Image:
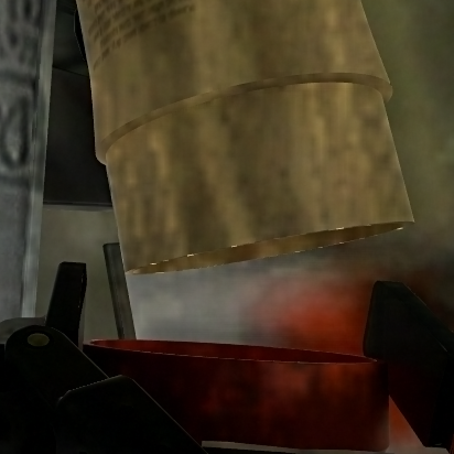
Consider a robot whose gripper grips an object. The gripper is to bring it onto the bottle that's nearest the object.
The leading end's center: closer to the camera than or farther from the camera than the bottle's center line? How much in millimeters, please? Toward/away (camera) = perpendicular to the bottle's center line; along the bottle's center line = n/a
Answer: Hard to tell from this view: somewhere between 4.0 mm closer and 12.0 mm farther. I'd look again from closer, or from another side.
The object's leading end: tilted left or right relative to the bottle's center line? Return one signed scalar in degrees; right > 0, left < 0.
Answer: +12.1
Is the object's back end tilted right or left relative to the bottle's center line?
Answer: left
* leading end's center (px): (226, 349)
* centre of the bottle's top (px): (261, 252)
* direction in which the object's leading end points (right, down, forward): [0.05, -0.98, 0.19]
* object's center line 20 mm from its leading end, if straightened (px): (242, 431)
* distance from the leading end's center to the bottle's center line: 15.1 mm
